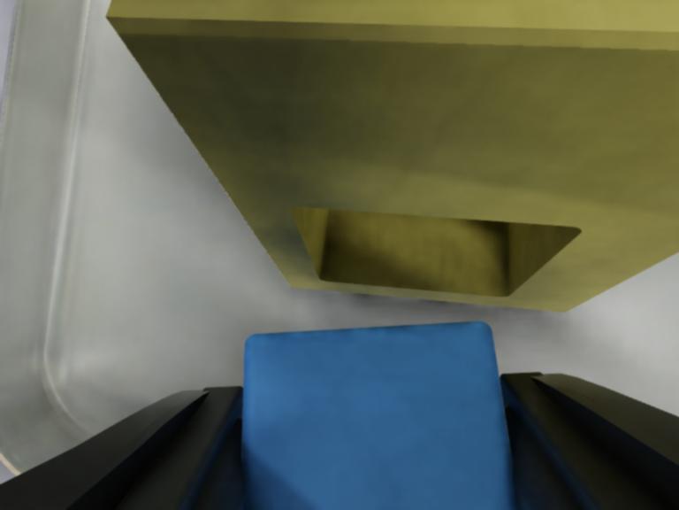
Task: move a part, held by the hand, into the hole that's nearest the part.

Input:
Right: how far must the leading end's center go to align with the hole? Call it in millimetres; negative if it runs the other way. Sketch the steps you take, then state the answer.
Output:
Leading end at (367, 343), hole at (419, 261)
Gap along the axis ≈ 15.4 mm
Pushed straight in, it lands at (375, 264)
Its miss has a component of 43.8 px left
Scale that way ≈ 5.28 px/mm
Offset = 43.8 / 5.28 = 8.3 mm
Answer: +8.3
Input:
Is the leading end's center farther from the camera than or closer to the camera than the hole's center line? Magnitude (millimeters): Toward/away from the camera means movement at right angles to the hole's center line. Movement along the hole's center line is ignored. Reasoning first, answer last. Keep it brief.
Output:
Leading end at (367, 343), hole at (419, 261)
Gap along the axis ≈ 15.4 mm
Pushed straight in, it lands at (375, 264)
Its miss has a component of 6.7 px farther from the camera
Scale that way ≈ 1.64 px/mm
Offset = 6.7 / 1.64 = 4.1 mm
Answer: Farther, 4.1 mm
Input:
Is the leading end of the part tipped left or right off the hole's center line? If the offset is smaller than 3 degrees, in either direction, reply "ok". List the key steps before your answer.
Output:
Leading end at (367, 343)
20 mm back along its center line: (375, 460)
If it were straight, that would be at (357, 460)
The difference has a component of 18.4 px right
At about 5.87 px/mm, that's 18.4 / 5.87 = 3.1 mm
Its tail end leans asin(3.1 / 20) = 9° that way, so its leading end points left
Answer: Left
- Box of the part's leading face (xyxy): [242, 318, 492, 359]
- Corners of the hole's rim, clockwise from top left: (288, 206), (586, 227), (507, 297), (320, 280)
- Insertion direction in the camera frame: [0.11, -0.94, 0.32]
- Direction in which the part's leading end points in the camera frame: [-0.04, -0.94, 0.33]
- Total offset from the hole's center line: 9.3 mm
